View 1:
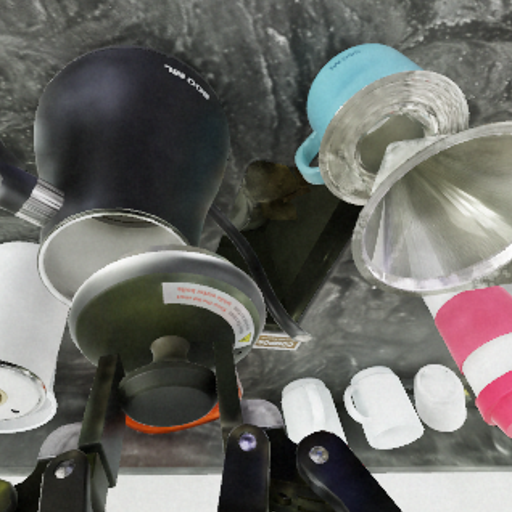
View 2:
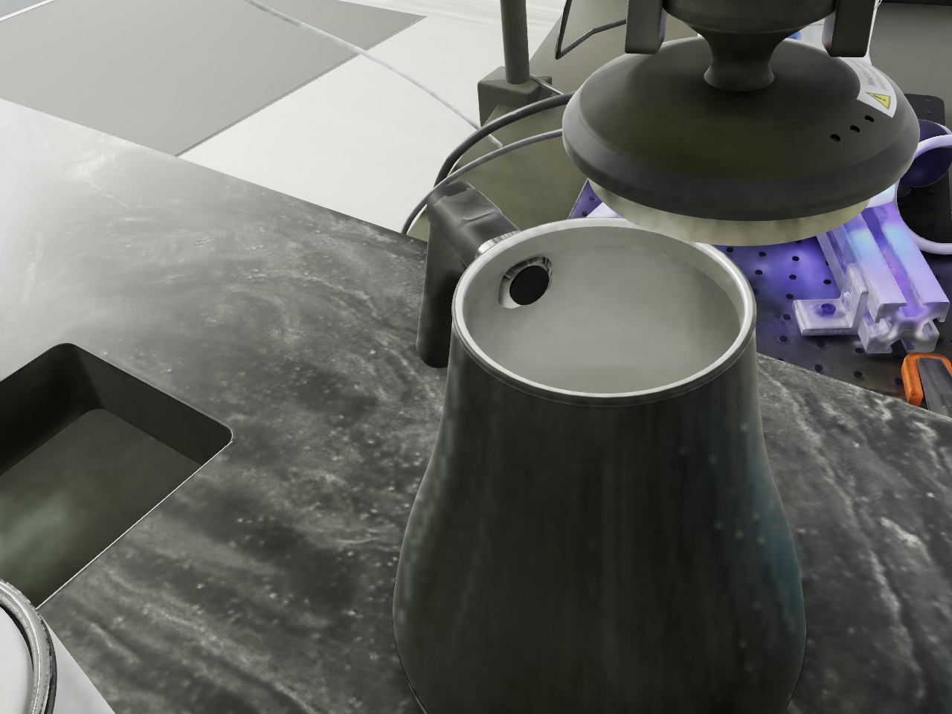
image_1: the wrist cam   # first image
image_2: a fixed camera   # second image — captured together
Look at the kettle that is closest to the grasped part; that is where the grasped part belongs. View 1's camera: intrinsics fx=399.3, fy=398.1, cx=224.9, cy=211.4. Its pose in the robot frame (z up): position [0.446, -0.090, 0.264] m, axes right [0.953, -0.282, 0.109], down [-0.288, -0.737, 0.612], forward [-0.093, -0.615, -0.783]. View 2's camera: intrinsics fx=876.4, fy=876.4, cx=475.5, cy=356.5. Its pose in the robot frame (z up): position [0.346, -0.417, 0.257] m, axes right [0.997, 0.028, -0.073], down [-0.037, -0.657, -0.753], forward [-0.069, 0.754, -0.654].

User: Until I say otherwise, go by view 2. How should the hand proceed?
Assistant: Move the grasped part 29 mm left and 10 mm closer to the camera. Then guide it straight in.
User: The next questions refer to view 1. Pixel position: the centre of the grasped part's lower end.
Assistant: (170, 300)
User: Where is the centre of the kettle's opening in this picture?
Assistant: (119, 271)
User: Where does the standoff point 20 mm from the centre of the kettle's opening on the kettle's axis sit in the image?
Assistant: (115, 301)
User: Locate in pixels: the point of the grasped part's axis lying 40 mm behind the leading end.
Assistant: (170, 386)
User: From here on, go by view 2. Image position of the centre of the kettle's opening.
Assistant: (601, 296)
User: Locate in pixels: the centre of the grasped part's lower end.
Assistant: (727, 168)
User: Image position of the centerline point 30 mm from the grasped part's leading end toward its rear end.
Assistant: (742, 49)
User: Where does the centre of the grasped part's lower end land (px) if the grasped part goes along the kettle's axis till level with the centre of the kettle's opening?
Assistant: (713, 280)
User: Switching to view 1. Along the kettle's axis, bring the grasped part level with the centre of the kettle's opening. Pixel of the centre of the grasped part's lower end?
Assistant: (170, 248)
